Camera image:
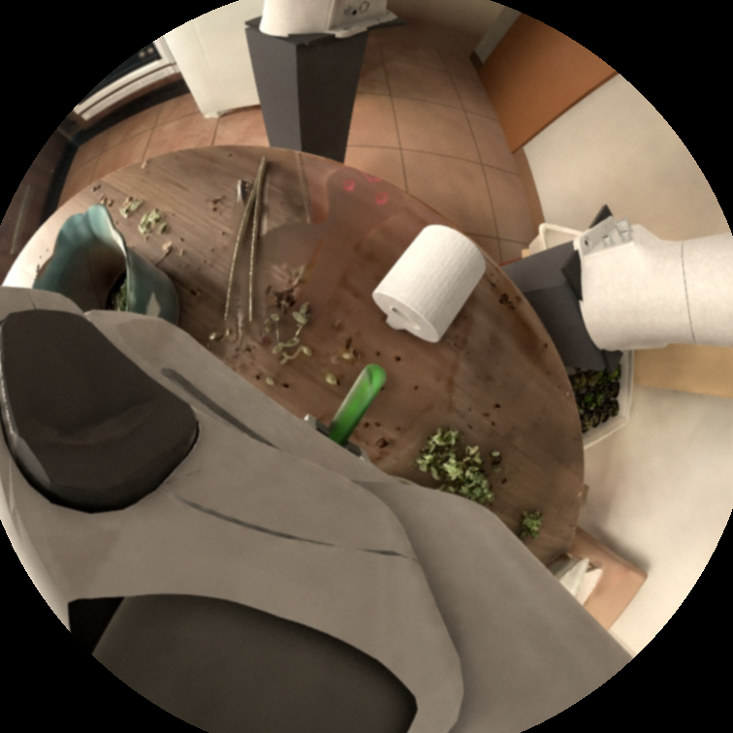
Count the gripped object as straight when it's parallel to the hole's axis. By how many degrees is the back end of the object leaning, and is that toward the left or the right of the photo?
3°, toward the right.
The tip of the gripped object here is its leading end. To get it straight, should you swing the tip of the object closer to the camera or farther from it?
closer
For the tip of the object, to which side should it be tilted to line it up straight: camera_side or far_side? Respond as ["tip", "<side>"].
["tip", "camera_side"]
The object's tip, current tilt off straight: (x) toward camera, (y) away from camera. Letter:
y
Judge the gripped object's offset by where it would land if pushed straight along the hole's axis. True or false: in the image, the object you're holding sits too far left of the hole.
False
